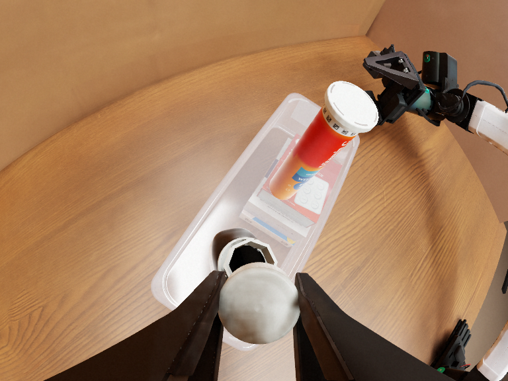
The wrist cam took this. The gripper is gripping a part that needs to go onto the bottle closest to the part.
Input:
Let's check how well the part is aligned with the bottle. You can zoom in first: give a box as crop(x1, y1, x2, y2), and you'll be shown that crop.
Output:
crop(170, 171, 380, 381)
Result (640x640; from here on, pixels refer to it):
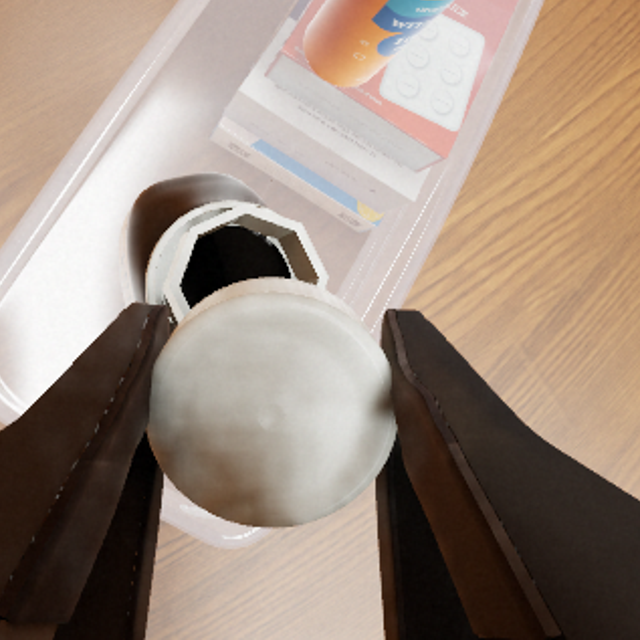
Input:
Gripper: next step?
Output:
Tilt the part's back end 13° right and 8° toward the top of the picture, pivoting on its leading end. Move the part 14.8 mm toward the top of the picture. Then push it straight on.
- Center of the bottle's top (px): (250, 282)
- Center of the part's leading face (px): (271, 386)
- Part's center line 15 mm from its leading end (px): (271, 416)
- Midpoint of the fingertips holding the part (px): (271, 350)
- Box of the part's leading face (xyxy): [159, 277, 383, 488]
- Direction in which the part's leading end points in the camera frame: [0.02, 0.21, 0.98]
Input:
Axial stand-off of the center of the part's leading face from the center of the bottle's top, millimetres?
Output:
Hard to tell when looking along the axis: roughly 3 to 16 mm. A side view would settle it.
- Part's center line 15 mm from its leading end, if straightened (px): (301, 397)
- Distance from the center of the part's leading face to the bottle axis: 14.8 mm
